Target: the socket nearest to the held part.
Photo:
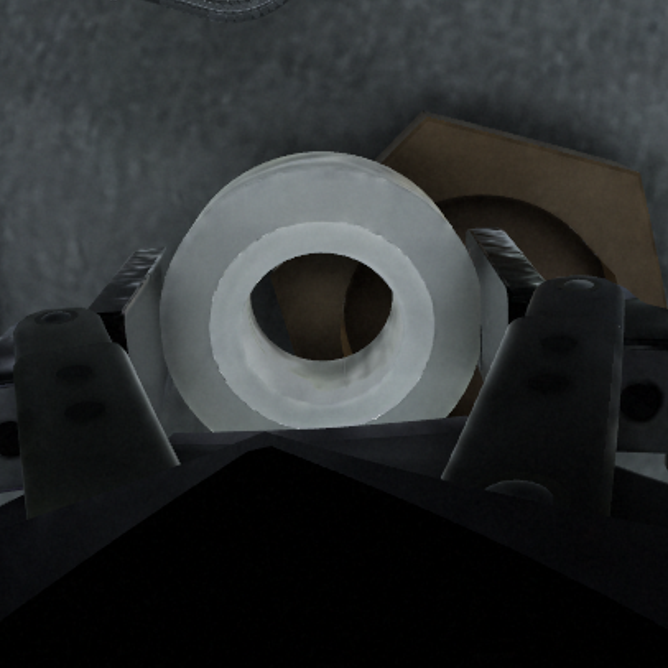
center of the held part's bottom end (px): (327, 294)
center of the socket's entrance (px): (483, 329)
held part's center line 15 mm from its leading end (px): (328, 320)
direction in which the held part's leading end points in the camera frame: [-0.01, -0.16, 0.99]
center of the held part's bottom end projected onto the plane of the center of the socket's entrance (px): (330, 282)
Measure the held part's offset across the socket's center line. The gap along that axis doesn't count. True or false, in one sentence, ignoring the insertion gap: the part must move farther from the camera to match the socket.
True, it must move farther from the camera.
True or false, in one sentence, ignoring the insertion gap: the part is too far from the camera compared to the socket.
False, it is not too far from the camera.
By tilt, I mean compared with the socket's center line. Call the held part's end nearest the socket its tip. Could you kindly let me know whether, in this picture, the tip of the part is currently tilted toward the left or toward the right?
The tip is tilted toward the left.
